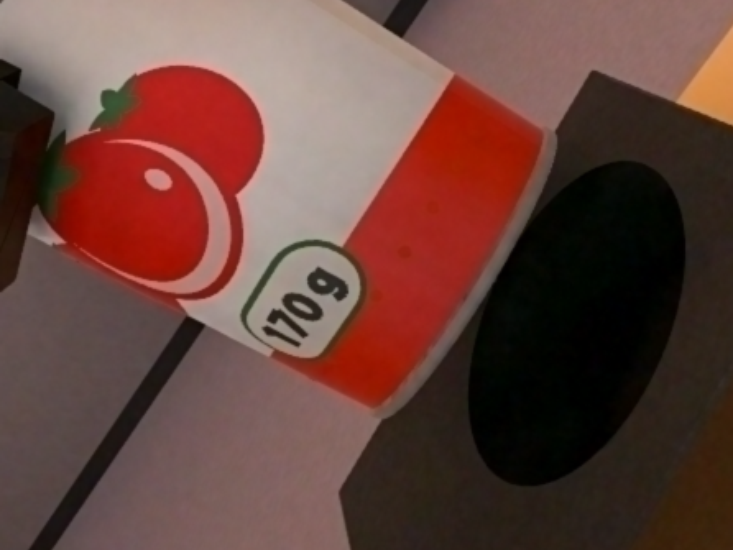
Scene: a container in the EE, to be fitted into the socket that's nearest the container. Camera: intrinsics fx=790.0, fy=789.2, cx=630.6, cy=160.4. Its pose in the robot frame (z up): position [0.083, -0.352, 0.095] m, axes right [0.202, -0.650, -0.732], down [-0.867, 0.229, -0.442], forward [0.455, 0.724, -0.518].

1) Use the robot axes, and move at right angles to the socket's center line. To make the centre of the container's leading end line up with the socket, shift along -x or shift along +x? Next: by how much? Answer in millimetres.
-x, 2.2 mm

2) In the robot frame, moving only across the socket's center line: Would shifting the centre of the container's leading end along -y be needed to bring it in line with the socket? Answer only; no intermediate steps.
yes

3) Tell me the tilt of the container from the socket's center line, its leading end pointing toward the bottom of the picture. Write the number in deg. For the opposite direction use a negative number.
+6

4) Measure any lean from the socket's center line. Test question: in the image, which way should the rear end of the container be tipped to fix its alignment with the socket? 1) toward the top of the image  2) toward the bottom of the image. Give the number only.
2

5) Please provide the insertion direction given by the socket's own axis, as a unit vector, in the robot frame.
[0.00, 0.00, -1.00]

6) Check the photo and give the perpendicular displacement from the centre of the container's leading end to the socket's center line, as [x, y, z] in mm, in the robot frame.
[-2.2, -6.9, 0.0]

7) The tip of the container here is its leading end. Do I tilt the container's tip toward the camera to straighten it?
No.

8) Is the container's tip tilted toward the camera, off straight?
Yes.

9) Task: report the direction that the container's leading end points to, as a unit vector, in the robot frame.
[-0.19, -0.23, -0.96]

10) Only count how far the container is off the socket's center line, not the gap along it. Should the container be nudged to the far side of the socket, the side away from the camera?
No

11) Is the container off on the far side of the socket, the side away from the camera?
Yes

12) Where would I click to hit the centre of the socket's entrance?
(565, 310)

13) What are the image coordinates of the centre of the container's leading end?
(469, 268)

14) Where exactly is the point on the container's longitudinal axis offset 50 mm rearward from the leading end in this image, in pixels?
(128, 71)

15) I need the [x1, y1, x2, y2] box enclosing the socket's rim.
[468, 161, 685, 485]

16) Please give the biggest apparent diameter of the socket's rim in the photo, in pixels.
345 px

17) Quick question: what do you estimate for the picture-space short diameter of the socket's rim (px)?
182 px

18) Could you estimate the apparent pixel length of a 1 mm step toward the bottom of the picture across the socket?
7.1

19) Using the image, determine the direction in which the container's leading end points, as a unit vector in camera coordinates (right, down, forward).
[0.81, 0.53, 0.24]

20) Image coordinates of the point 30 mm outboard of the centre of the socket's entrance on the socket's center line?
(376, 226)

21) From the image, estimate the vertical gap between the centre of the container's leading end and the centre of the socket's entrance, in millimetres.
13.0 mm

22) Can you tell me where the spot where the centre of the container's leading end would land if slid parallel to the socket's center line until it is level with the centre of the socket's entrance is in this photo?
(541, 300)

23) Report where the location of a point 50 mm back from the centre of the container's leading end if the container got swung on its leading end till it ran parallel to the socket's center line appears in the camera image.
(85, 98)
